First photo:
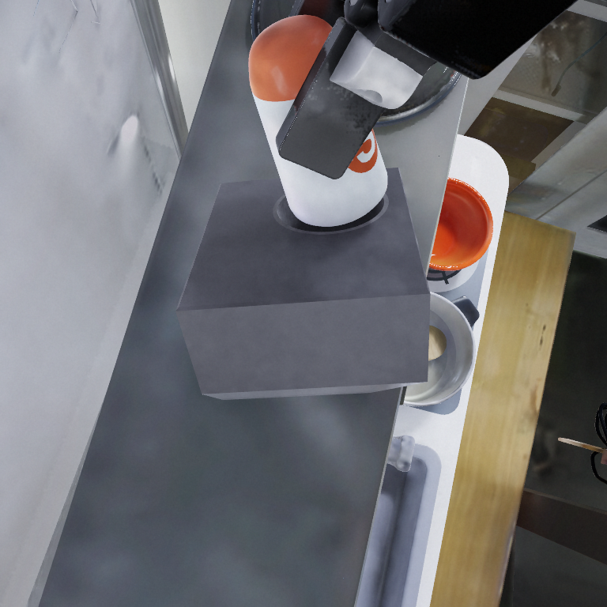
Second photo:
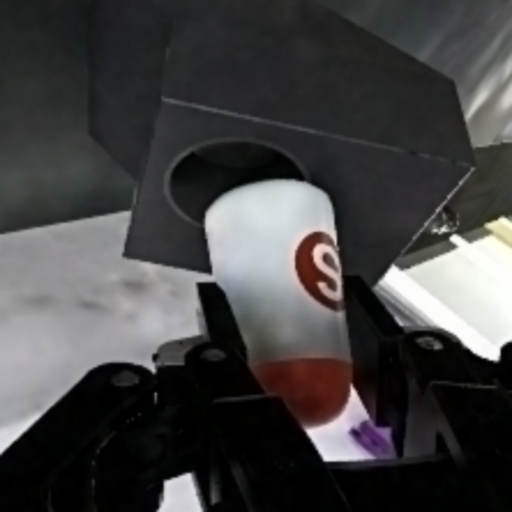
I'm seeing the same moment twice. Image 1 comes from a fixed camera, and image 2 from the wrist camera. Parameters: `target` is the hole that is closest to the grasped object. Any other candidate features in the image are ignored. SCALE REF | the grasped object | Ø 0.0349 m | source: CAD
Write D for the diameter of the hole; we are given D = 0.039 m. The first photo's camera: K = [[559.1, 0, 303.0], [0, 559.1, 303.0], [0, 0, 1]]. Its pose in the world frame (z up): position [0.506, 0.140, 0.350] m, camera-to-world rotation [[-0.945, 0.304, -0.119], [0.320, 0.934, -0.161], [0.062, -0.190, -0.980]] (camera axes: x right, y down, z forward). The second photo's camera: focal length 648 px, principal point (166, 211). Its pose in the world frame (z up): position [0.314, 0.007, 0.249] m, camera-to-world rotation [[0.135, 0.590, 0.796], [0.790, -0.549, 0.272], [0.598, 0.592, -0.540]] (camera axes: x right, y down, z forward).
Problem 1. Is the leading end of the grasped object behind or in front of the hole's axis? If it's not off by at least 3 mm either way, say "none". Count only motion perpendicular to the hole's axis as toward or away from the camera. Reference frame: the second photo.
none
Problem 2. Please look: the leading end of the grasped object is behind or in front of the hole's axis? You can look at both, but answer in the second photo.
in front
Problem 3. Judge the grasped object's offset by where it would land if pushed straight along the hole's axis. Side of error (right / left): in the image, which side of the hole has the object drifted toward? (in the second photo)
Right
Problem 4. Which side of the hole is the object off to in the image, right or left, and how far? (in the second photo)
Right, 8 mm
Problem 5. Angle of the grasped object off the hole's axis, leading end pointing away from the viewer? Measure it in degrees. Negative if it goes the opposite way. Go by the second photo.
-13
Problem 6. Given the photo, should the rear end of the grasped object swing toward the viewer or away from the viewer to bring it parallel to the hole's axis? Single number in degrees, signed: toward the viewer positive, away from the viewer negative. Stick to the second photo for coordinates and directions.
13
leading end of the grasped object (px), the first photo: (339, 196)
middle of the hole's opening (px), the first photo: (330, 204)
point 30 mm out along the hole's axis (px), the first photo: (322, 123)
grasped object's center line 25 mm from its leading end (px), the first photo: (319, 135)
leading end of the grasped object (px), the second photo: (266, 205)
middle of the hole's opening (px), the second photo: (236, 190)
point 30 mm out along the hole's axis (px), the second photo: (232, 276)
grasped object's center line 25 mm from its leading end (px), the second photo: (278, 290)
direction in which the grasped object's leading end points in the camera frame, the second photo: [-0.06, -0.89, 0.45]
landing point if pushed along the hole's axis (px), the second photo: (266, 187)
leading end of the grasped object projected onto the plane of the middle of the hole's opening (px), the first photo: (340, 213)
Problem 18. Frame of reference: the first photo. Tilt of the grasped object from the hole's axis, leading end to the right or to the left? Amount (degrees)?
11 degrees right
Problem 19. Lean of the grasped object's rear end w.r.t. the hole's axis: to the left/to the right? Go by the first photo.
left
